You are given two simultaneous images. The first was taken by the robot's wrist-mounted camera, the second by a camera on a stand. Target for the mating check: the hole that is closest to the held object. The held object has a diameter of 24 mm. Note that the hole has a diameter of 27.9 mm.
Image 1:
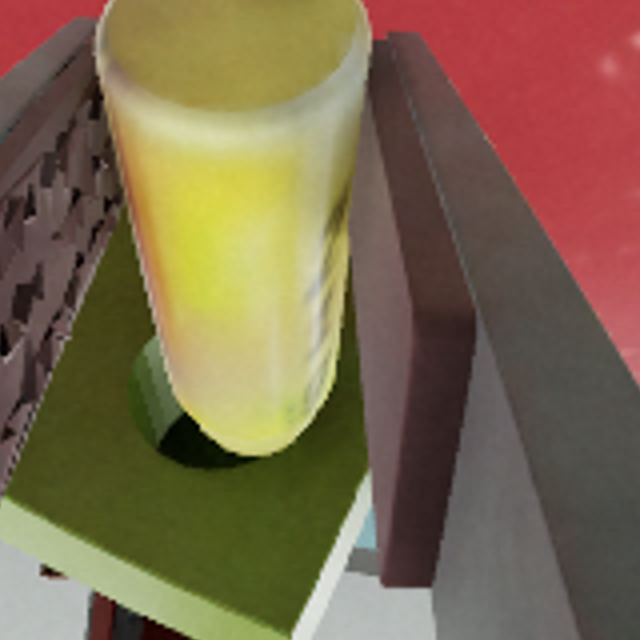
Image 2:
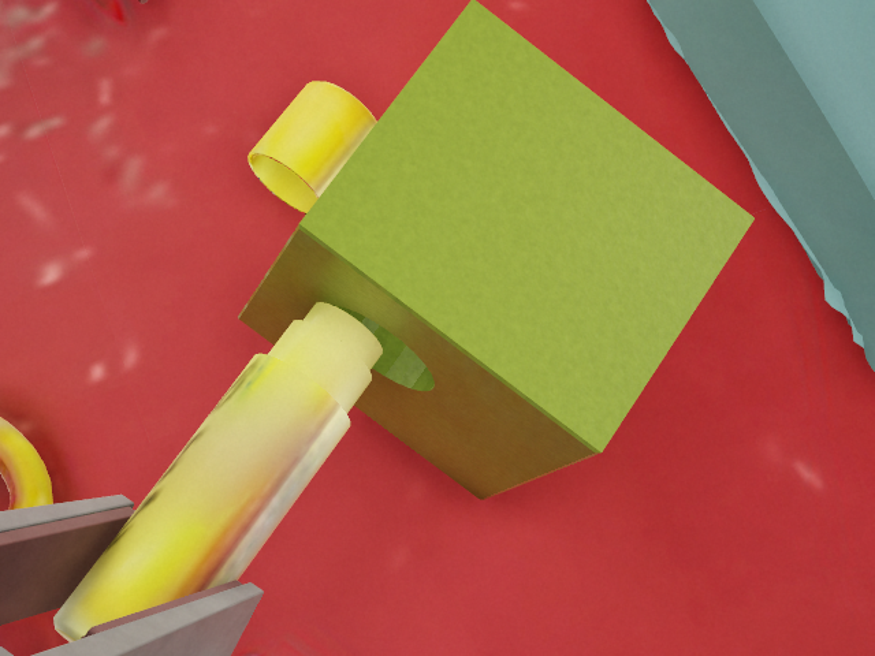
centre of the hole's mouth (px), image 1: [213, 388]
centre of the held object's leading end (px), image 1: [254, 405]
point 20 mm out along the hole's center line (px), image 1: [204, 330]
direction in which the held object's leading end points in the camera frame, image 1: [-0.03, 0.65, 0.76]
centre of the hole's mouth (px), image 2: [377, 348]
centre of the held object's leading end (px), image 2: [348, 329]
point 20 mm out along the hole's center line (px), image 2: [322, 425]
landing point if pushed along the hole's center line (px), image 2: [349, 327]
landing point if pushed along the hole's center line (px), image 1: [254, 406]
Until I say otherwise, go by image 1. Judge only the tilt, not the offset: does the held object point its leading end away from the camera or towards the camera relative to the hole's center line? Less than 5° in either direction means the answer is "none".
none
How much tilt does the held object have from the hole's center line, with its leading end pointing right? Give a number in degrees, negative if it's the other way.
0
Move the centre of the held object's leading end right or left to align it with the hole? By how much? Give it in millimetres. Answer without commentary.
6.1 mm left
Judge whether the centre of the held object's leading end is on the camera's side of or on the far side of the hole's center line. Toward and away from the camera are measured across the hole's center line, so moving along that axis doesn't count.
camera's side
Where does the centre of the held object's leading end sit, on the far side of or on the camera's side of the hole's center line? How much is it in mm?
4.0 mm to the camera's side
